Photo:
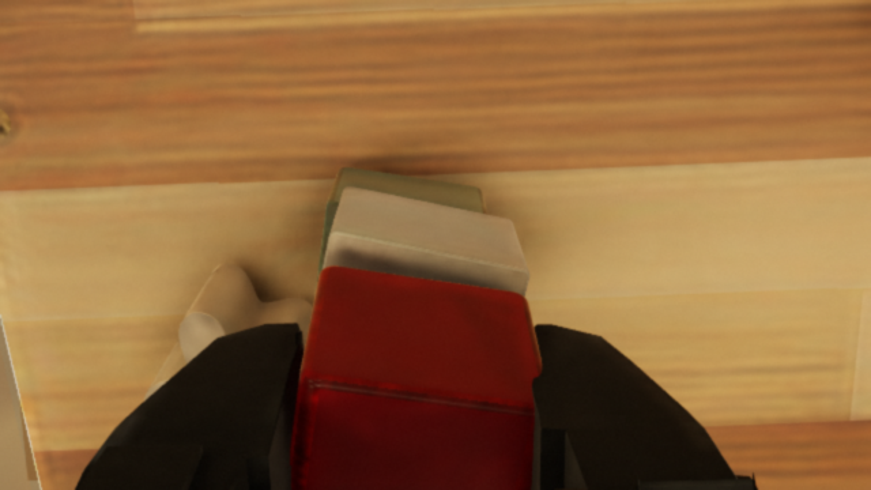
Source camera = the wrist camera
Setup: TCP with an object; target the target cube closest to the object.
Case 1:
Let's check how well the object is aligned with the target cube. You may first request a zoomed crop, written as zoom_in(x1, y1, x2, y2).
zoom_in(250, 50, 690, 490)
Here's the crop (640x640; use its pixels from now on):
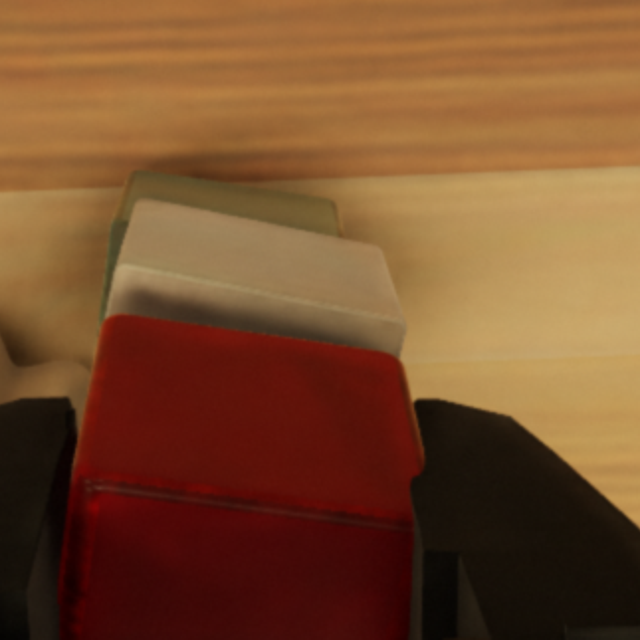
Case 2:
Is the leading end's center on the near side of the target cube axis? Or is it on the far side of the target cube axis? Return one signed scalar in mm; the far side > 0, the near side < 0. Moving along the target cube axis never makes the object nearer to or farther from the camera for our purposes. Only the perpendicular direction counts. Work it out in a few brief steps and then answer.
Leading end at [231, 459], target cube at [233, 425]
Gap along the axis ≈ 4.3 mm
Pushed straight on, it lands at [232, 441]
Its miss has a component of 16.6 px to the far side
Scale that way ≈ 8.92 px/mm
Offset = 16.6 / 8.92 = 1.9 mm
Answer: +1.9
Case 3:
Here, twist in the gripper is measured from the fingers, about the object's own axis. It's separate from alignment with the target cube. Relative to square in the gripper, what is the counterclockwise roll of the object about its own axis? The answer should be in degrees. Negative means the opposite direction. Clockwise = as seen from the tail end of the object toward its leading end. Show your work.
Across its leading end, its midline runs from [87, 440] to [372, 478]
Square in the fingers, that would run from [87, 462] to [375, 456]
So it's rolled about 10° clockwise
Answer: -10
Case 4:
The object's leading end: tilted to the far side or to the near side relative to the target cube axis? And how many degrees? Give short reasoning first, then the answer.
If it were straight, the object would be seen about 25° from end-on
It's seen about 33° from end-on
Its tail end leans 33 - 25 = 8° to the far side, so its leading end points to the near side
Answer: Near side, 8°
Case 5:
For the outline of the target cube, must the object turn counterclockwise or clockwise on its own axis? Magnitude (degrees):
Clockwise, 3°
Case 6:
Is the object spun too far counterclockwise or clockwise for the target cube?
Counterclockwise
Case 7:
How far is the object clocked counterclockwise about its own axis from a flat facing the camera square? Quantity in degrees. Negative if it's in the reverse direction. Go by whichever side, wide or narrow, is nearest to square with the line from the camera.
-8
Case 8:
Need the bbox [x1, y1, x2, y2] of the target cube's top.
[62, 261, 412, 577]
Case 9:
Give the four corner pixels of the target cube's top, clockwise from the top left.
[112, 261], [412, 321], [345, 577], [62, 524]
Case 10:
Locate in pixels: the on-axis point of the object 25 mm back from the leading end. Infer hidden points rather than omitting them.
[228, 620]
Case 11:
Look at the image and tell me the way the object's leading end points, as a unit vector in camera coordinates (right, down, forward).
[-0.01, -0.43, 0.90]
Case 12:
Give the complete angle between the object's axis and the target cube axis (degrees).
8°
